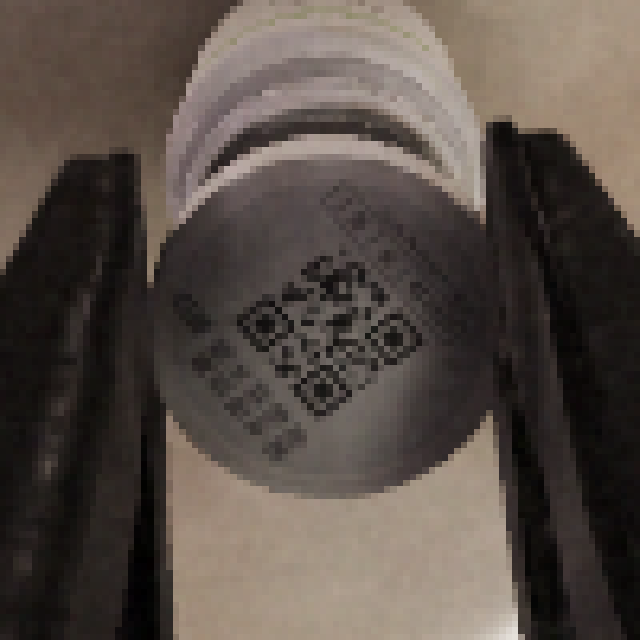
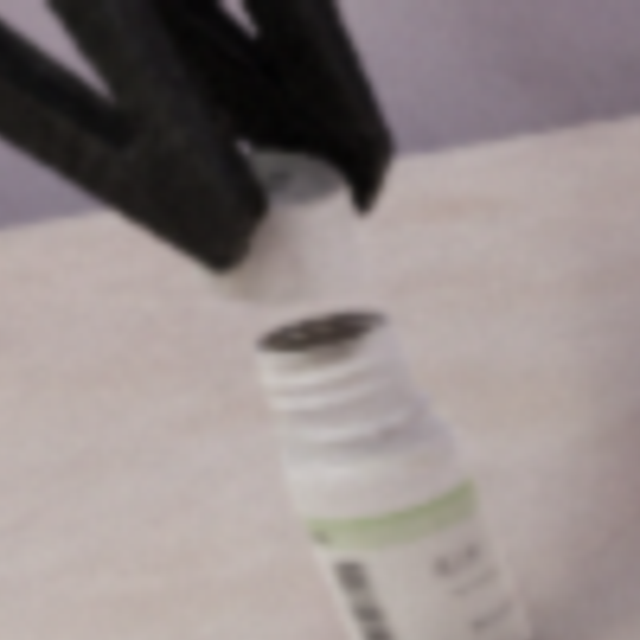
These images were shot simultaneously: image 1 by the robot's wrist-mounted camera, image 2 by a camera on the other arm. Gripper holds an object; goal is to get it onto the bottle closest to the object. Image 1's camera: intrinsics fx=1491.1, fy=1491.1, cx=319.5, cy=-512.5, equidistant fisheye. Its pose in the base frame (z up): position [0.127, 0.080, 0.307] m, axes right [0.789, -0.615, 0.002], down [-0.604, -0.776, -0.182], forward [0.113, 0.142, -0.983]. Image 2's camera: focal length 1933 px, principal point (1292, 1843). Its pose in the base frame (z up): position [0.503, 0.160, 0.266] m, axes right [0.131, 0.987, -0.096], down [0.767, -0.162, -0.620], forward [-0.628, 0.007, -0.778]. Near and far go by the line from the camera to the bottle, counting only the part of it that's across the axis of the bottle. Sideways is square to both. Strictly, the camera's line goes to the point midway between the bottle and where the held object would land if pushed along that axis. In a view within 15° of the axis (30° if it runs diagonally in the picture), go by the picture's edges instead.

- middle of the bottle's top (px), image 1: (327, 235)
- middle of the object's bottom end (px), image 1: (329, 302)
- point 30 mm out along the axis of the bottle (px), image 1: (331, 383)
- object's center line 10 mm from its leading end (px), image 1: (329, 327)
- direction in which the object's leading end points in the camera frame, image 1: [0.00, 0.36, 0.93]
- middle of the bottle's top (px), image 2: (321, 332)
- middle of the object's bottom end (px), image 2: (284, 272)
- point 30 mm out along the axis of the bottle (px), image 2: (221, 81)
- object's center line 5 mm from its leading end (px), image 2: (272, 232)
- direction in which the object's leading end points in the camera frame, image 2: [-0.06, 0.55, 0.83]
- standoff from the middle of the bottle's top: 7.5 mm
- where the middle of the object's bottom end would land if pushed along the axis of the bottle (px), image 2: (308, 331)
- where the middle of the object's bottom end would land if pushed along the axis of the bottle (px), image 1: (328, 270)

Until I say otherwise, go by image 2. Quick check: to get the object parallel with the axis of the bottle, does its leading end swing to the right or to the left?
right

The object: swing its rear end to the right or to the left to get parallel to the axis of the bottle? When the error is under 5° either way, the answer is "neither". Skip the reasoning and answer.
left

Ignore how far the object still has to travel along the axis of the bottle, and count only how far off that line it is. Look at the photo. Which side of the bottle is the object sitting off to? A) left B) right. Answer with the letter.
A

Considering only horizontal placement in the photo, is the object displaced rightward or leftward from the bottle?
It's displaced leftward.

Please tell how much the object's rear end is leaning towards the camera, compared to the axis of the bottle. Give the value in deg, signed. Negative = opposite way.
8

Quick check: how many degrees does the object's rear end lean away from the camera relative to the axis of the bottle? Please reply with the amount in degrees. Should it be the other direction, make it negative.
-8

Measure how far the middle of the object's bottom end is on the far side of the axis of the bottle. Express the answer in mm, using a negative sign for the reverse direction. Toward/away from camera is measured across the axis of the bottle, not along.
2.4

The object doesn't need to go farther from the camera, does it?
No, it doesn't.
